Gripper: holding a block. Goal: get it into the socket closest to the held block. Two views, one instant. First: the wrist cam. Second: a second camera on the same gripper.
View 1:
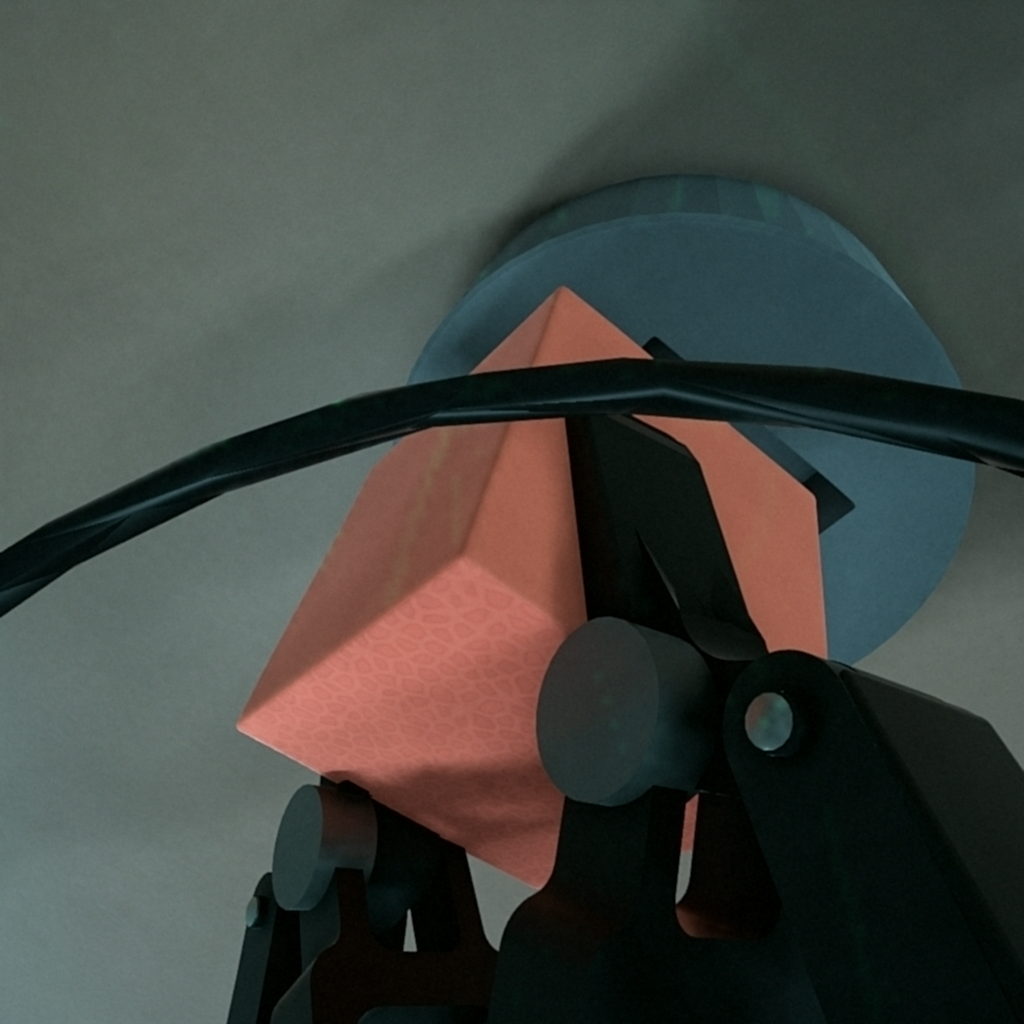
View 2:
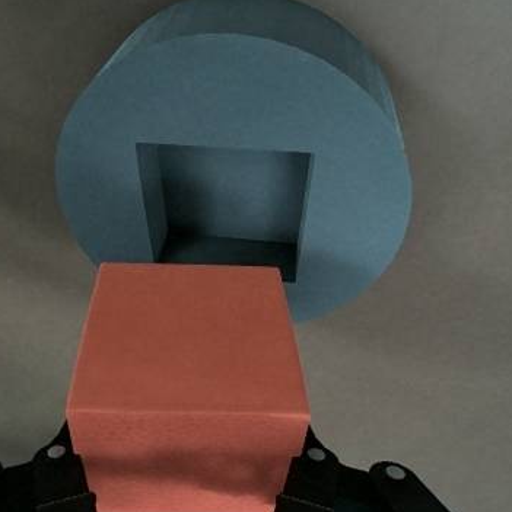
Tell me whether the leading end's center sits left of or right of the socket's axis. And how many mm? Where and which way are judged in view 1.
Left, 17.8 mm

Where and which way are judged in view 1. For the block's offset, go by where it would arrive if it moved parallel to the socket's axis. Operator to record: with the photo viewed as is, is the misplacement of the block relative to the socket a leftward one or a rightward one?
Leftward

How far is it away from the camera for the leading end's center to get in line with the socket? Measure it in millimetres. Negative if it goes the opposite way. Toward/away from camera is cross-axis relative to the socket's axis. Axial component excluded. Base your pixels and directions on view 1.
+22.7

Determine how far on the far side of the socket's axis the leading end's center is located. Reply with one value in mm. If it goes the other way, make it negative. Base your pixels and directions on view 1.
-22.7

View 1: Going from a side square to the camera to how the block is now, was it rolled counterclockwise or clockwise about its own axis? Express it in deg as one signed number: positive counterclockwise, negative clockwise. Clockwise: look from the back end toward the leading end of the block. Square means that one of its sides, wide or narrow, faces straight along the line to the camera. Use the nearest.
-32

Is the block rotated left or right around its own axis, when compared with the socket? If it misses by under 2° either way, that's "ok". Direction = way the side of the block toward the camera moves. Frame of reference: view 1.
Right

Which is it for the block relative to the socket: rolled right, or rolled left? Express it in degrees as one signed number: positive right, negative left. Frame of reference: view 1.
+3

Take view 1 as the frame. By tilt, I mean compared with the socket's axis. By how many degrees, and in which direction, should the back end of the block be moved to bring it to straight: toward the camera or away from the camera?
12°, toward the camera

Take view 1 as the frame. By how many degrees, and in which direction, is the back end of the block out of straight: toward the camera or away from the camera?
12°, away from the camera

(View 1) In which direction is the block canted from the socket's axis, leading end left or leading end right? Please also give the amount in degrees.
Right, 1°
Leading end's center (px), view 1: [578, 482]
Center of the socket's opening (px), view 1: [661, 508]
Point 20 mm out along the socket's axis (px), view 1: [658, 556]
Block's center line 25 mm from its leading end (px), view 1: [555, 580]
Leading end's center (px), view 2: [188, 327]
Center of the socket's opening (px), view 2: [222, 219]
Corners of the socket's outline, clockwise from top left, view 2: [134, 142], [315, 152], [295, 283], [152, 268]
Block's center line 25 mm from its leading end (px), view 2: [187, 379]
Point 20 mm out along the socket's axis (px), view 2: [214, 253]
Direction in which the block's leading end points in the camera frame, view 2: [0.00, -0.62, 0.79]
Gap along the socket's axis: 32.3 mm
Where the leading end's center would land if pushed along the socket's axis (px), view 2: [203, 269]
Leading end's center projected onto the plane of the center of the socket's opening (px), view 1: [595, 411]
